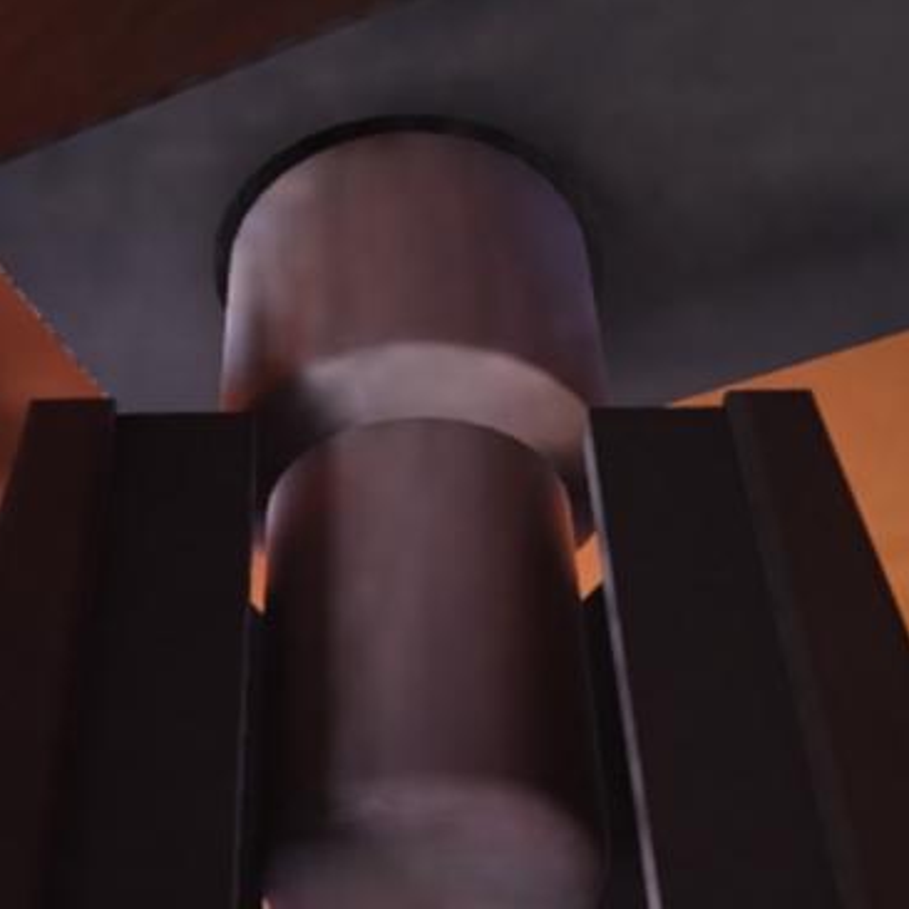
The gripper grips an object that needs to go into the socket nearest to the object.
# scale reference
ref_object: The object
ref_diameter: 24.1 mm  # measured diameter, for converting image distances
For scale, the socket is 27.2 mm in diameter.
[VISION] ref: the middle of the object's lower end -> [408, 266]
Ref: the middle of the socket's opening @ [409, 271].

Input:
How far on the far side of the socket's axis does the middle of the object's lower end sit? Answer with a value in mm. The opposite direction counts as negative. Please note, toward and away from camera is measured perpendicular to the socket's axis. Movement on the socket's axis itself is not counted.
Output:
-2
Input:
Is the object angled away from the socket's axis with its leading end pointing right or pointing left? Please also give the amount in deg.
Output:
left, 1°
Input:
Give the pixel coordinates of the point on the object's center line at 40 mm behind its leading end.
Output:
[429, 788]
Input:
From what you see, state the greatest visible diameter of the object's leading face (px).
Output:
354 px
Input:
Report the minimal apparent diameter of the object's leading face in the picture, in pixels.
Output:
262 px
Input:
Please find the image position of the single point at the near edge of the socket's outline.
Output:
[405, 113]
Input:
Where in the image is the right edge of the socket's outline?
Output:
[607, 267]
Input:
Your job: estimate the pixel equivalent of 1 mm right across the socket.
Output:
14.4
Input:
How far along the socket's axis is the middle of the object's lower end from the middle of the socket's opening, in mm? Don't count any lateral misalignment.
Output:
1 mm
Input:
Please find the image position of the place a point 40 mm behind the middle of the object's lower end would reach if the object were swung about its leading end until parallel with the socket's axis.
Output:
[420, 786]
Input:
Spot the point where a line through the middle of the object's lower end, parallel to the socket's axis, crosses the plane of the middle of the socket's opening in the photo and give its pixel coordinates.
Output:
[407, 252]
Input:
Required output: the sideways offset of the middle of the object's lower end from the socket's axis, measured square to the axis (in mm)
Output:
2 mm
